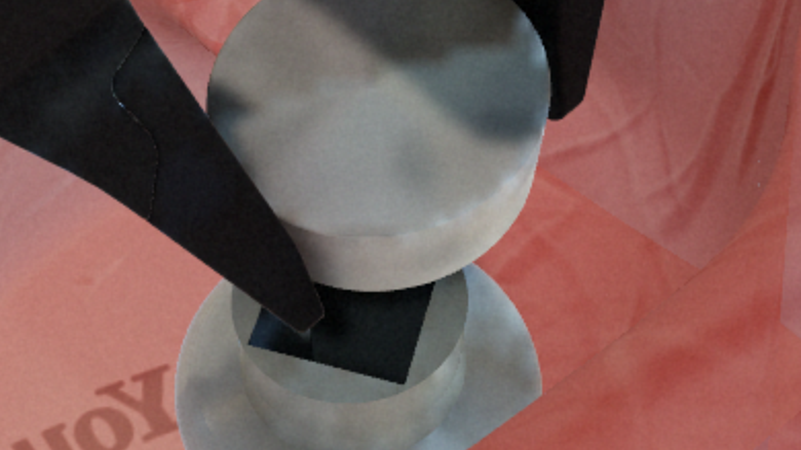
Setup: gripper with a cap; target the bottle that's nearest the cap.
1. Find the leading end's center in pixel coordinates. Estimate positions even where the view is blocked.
(374, 151)
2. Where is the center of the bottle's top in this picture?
(347, 295)
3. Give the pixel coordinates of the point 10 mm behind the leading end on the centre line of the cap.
(372, 107)
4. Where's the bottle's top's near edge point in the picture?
(348, 403)
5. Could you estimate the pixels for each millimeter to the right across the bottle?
7.6
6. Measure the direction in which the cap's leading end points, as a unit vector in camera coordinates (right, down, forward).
[0.21, 0.39, 0.90]
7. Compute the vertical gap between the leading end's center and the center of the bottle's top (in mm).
11.8
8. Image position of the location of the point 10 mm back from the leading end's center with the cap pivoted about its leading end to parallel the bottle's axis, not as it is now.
(374, 100)
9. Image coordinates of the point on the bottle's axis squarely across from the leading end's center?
(344, 247)
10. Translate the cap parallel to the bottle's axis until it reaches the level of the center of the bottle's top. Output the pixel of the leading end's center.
(375, 204)
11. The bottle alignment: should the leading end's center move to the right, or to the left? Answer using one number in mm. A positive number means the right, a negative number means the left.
-4.1
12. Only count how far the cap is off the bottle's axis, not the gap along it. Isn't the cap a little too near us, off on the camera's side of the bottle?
No
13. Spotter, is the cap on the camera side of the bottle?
No
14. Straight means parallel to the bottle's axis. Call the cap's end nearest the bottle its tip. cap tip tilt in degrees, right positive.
2
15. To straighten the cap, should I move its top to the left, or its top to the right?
Top to the right
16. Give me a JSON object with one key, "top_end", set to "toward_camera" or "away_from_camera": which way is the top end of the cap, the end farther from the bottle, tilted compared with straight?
{"top_end": "toward_camera"}
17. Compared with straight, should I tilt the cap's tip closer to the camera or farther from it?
Closer to the camera.
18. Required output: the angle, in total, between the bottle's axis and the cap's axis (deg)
6
